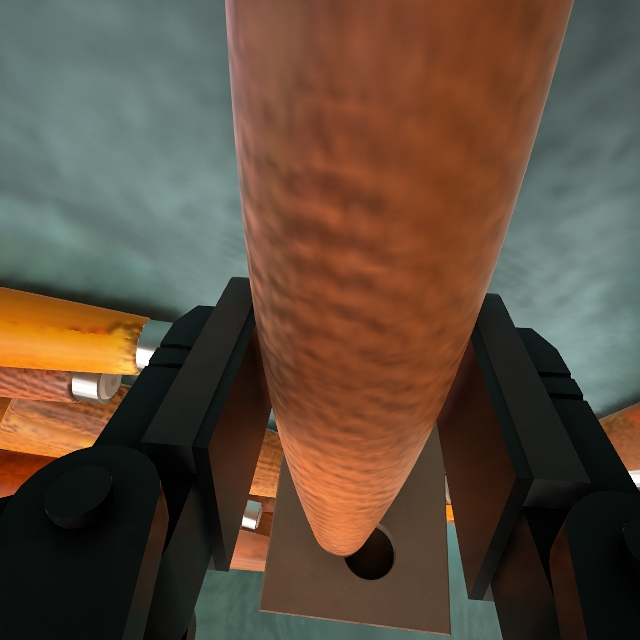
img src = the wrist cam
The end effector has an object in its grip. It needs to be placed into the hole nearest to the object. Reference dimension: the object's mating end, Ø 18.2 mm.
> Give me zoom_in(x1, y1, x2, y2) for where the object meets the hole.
zoom_in(210, 430, 420, 640)
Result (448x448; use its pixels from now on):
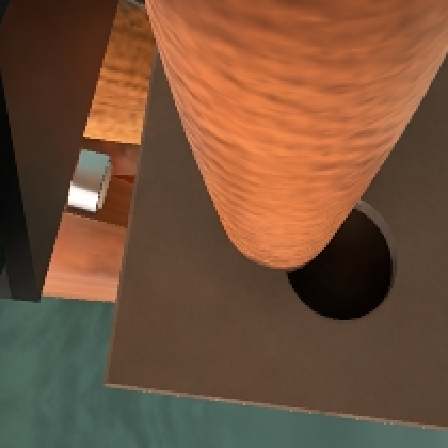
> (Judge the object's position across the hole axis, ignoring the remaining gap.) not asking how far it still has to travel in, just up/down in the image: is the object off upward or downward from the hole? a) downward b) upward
b
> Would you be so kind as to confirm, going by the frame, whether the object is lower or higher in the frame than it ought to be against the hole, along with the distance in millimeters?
Higher, 5.3 mm
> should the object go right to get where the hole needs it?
yes
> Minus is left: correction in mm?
10.6 mm
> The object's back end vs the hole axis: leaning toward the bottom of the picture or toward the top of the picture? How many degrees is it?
Up, 4 degrees
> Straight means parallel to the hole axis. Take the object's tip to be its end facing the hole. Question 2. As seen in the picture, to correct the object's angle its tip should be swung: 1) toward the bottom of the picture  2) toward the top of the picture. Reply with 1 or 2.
2
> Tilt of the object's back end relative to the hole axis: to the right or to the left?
Right
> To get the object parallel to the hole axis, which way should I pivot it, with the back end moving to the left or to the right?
Left
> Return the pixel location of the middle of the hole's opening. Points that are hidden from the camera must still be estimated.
[340, 255]
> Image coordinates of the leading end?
[277, 218]
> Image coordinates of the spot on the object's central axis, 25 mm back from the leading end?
[281, 180]
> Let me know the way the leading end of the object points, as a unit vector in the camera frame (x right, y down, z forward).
[0.01, 0.60, 0.80]
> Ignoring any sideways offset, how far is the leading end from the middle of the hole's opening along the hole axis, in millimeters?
Can't tell exactly when looking along the axis: probably 0 to 17 mm. A side view would help.
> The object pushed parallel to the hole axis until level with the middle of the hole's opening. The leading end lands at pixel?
[277, 221]
